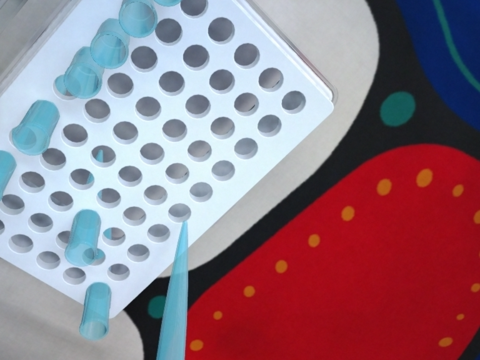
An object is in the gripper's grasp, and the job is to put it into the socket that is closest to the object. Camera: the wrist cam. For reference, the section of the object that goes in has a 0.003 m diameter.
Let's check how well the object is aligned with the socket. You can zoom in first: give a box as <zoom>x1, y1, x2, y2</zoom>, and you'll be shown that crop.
<zoom>120, 170, 250, 300</zoom>
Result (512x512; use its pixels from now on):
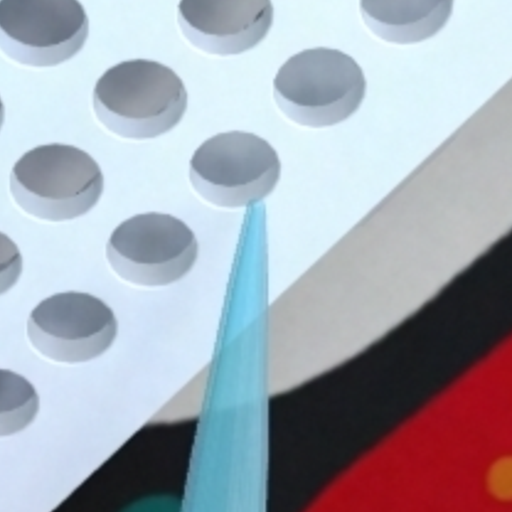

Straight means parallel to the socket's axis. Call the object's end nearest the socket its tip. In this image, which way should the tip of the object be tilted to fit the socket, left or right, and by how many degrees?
Left, 9 degrees

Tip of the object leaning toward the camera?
Yes

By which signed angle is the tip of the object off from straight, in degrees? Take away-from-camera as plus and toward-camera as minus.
-12°

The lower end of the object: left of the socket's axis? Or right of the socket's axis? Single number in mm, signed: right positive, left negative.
+1.6

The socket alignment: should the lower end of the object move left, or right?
Left

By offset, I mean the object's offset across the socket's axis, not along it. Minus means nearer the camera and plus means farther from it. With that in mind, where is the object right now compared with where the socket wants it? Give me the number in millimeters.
-0.9 mm

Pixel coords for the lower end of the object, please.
(256, 204)

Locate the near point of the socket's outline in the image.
(230, 133)

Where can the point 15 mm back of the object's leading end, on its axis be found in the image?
(241, 344)

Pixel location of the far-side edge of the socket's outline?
(237, 209)

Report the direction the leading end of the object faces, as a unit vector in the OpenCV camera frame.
[0.00, -0.65, 0.76]

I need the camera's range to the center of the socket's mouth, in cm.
17.6 cm

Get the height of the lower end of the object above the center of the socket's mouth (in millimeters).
7.1

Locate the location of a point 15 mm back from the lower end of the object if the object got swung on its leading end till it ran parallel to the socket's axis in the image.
(268, 310)

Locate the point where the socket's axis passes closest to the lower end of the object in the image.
(238, 216)

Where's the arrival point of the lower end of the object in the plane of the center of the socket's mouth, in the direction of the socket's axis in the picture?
(251, 160)
